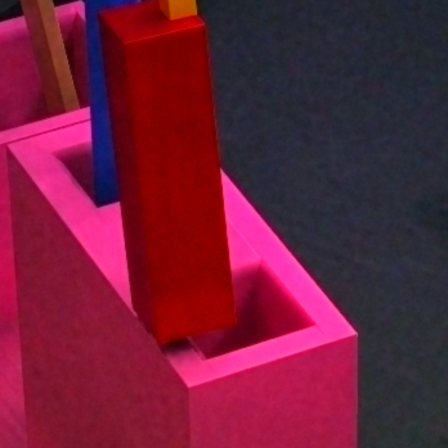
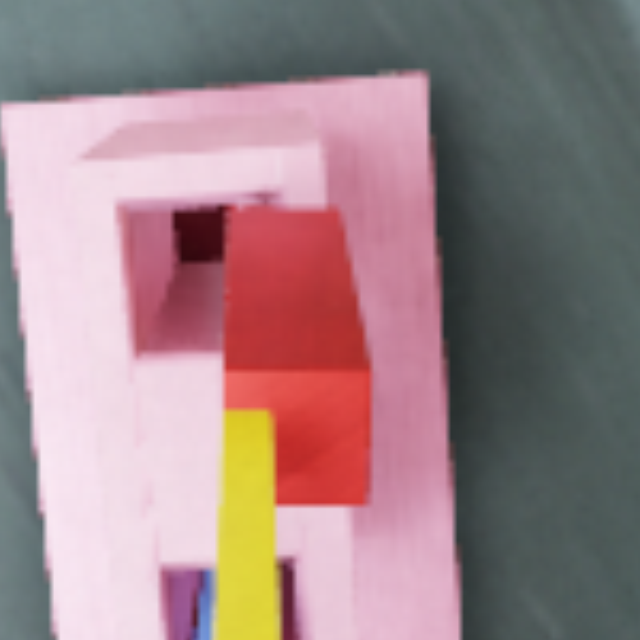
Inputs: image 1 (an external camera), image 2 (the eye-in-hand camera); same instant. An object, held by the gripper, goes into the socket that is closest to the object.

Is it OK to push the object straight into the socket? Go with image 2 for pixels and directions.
Not yet. Tilt the object's tail end 9.4 degrees up in the image, pivoting on its leading end. Turn it 5.3 degrees counterclockwise, as seen from its tail end. Shift the object 10 mm left and 3 mm down in the image. Then slide it straight in.
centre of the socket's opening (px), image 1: (232, 307)
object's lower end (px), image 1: (184, 316)
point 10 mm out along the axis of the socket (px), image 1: (231, 264)
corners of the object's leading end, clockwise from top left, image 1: (132, 308), (209, 288), (237, 325), (158, 345)
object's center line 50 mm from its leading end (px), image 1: (156, 69)
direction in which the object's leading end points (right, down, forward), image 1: [0.08, 0.88, 0.47]
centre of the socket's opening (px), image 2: (206, 277)
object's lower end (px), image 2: (283, 260)
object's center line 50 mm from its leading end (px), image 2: (293, 401)
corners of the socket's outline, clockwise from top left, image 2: (118, 203), (281, 191), (293, 350), (133, 363)
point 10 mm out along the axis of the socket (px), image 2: (203, 289)
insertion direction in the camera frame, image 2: [-0.03, -0.17, 0.98]
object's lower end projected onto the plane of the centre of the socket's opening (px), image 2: (283, 257)
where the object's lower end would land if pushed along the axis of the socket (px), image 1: (184, 330)
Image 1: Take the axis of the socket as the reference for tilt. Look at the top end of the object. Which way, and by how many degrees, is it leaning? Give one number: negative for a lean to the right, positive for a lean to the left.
+3.8°
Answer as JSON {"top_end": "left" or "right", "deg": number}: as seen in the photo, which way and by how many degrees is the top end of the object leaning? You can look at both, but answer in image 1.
{"top_end": "left", "deg": 3.8}
